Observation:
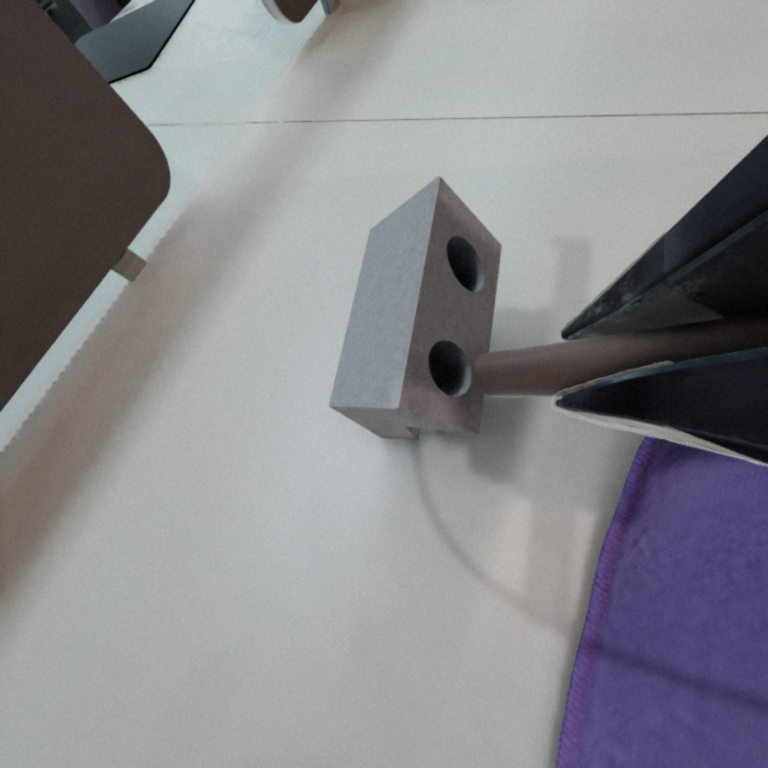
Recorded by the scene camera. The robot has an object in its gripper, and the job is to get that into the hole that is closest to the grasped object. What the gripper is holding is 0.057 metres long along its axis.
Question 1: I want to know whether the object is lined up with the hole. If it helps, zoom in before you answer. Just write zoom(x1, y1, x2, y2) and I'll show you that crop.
zoom(358, 130, 768, 540)
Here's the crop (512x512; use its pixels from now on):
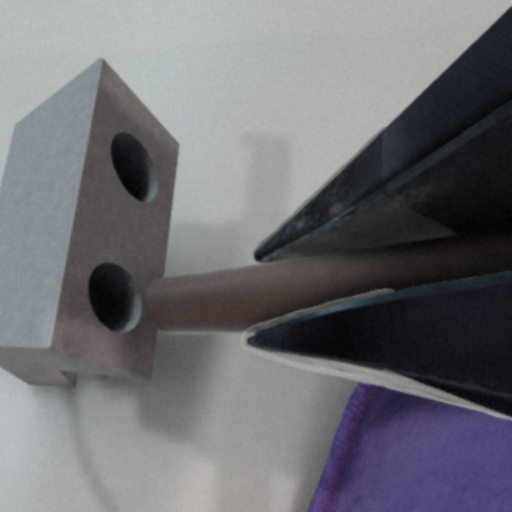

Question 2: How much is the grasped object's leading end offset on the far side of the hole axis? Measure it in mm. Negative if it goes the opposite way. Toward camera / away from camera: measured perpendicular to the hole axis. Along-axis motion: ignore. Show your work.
Leading end at (163, 306), hole at (116, 298)
Gap along the axis ≈ 6.0 mm
Pushed straight in, it lands at (141, 308)
Its miss has a component of 23.3 px farther from the camera
Scale that way ≈ 2.55 px/mm
Offset = 23.3 / 2.55 = 9.1 mm
Answer: 9.1

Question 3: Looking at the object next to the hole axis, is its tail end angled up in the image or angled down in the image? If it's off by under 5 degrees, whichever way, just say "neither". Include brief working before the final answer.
Leading end at (163, 306)
30 mm back along its center line: (329, 294)
If it were straight, that would be at (330, 294)
The difference has a component of 0.2 px up in the image
At about 6.08 px/mm, that's 0.2 / 6.08 = 0.0 mm
Its tail end leans asin(0.0 / 30) = 0° that way
Answer: neither

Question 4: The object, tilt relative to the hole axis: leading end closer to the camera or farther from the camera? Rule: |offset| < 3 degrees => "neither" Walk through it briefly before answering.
If it were straight, the object would be seen about 60° from end-on
It's seen about 58° from end-on
Its tail end leans 60 - 58 = 2° closer to the camera, so its leading end points farther from the camera
Answer: neither
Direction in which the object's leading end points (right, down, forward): [-0.62, 0.04, 0.79]
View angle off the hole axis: 53 degrees
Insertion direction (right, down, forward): [-0.63, 0.04, 0.78]
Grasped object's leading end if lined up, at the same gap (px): (139, 295)
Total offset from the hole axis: 9.6 mm
